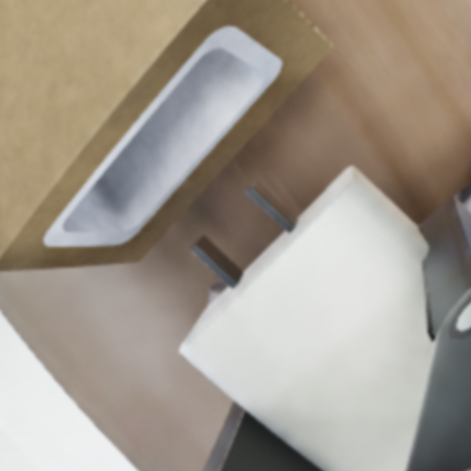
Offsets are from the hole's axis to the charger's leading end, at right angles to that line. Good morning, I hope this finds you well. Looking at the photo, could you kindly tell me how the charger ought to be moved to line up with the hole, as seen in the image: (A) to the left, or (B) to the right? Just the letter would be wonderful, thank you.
A

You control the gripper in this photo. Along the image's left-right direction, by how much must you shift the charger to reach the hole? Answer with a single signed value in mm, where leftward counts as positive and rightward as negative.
+0.7 mm

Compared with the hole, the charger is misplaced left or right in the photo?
Right

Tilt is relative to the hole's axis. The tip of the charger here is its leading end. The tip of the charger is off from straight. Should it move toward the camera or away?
away

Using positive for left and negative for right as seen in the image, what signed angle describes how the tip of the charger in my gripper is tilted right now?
6°

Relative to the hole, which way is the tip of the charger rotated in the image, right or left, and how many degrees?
Left, 6 degrees

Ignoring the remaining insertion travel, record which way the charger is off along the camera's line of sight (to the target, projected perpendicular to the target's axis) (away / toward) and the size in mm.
Away, 1.7 mm
